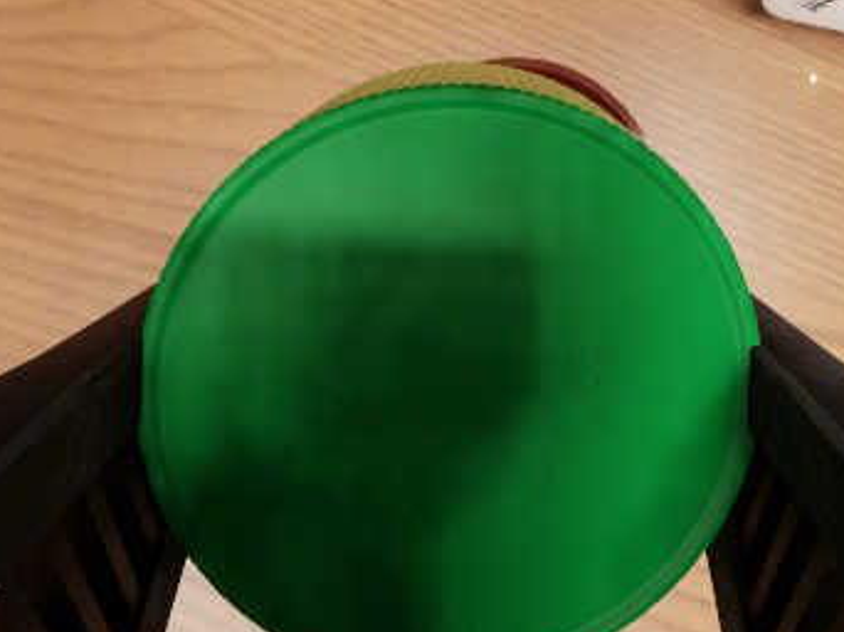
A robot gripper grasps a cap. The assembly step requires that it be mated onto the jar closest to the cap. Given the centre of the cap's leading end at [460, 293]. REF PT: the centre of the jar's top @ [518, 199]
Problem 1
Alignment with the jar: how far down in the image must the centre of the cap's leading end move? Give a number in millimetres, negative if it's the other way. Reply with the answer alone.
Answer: -14.6
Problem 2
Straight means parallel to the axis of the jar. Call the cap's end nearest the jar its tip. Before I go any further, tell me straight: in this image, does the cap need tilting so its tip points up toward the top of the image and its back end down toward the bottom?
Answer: No
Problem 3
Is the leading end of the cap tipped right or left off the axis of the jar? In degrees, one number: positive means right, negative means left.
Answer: 1
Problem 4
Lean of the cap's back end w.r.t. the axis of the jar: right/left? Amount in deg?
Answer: left, 1 degree
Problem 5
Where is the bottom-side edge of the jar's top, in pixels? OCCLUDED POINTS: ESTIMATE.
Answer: [519, 363]
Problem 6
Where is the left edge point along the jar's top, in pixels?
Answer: [366, 199]
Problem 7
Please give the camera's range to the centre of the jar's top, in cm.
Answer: 12.2 cm
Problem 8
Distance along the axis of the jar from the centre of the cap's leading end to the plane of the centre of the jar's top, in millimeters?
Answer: Can't tell exactly when looking along the axis: probably 25 to 38 mm. A look from the side would help.
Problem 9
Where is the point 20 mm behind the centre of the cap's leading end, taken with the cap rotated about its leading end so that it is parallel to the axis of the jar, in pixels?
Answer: [460, 312]
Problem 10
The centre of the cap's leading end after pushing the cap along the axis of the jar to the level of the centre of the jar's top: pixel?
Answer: [460, 278]
